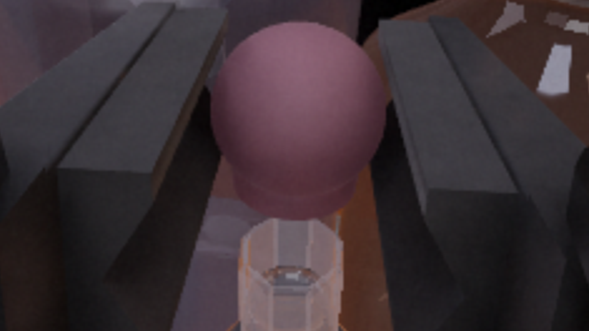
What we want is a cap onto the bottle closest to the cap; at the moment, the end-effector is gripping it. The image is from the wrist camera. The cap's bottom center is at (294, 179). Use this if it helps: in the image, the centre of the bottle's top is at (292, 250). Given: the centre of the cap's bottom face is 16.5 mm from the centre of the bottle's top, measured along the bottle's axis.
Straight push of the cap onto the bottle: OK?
No. Swing the cap's rear end 4° toward the viewer, pivoting on its bottom. Then push it straight on.
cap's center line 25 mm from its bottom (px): (303, 36)
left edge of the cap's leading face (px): (232, 176)
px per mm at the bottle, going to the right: 5.9
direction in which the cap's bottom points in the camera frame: [-0.08, 0.82, 0.56]
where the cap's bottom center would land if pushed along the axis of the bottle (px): (291, 250)
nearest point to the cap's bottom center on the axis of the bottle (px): (296, 179)
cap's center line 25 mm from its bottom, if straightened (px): (300, 43)
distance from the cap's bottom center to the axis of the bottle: 0.2 mm
